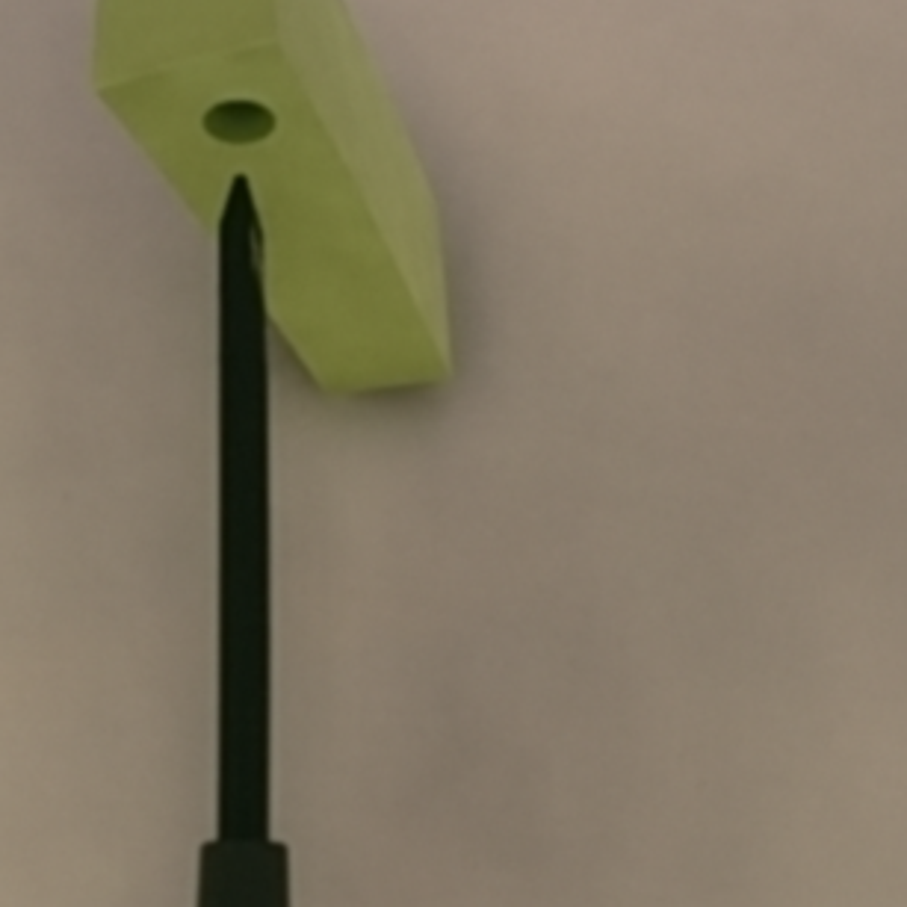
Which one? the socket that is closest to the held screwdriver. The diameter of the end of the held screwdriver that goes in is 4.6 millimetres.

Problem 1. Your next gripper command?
Swing the held screwdriver's back end 3 deg nearer to the camera, pivoting on its leading end. Move the held screwdriver 0.0019 m nearer to the camera. Then push it straight in.
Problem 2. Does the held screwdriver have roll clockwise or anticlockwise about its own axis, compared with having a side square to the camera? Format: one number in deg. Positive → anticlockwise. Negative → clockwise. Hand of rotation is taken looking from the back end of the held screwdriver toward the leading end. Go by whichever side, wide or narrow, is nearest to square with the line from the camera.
20
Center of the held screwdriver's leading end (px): (240, 177)
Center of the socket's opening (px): (239, 122)
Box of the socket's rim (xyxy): [202, 99, 276, 143]
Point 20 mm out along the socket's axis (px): (242, 279)
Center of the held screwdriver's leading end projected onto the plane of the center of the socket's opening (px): (239, 133)
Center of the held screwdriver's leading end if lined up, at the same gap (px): (240, 165)
